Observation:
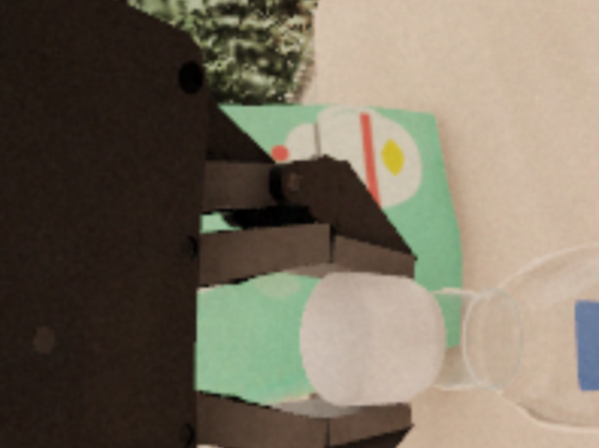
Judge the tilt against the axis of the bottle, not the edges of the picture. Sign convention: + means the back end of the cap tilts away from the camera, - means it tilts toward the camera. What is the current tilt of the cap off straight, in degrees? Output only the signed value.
-15

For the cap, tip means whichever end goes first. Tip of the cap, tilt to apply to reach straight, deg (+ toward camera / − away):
15°

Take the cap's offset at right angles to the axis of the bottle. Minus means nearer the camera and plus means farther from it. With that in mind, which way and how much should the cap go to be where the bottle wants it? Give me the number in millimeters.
-2.7 mm

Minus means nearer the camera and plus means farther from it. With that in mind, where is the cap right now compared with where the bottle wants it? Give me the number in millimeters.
+2.7 mm

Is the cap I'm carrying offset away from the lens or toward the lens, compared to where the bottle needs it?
It's offset away from the lens.
